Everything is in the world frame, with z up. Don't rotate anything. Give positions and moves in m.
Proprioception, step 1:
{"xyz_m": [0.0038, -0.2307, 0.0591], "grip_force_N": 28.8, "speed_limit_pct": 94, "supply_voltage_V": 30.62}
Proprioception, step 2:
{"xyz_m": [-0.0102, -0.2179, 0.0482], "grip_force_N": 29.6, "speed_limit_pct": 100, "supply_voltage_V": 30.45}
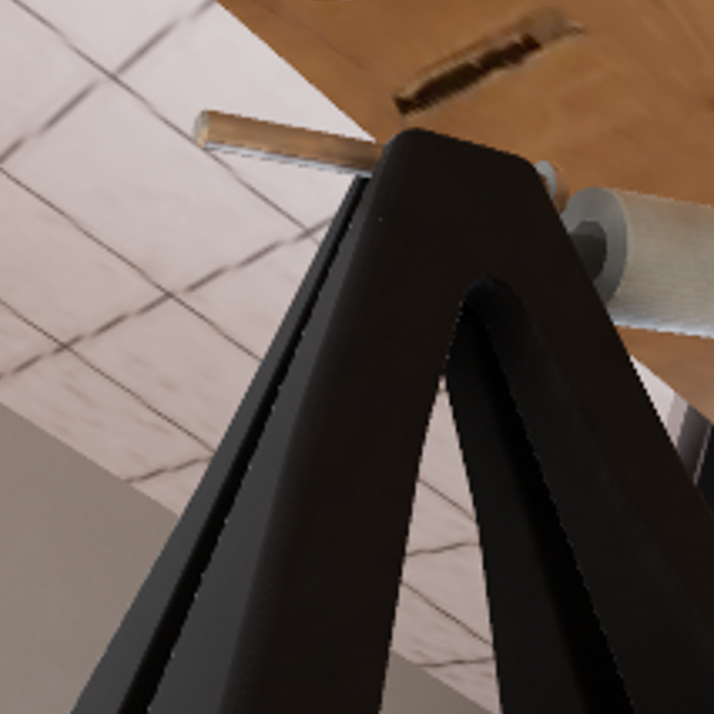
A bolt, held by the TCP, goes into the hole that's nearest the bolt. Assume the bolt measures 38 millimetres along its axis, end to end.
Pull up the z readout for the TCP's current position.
0.0482
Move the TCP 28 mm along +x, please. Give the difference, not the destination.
[0.0280, 0.0000, 0.0000]
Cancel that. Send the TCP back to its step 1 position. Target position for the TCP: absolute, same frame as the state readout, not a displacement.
[0.0038, -0.2307, 0.0591]
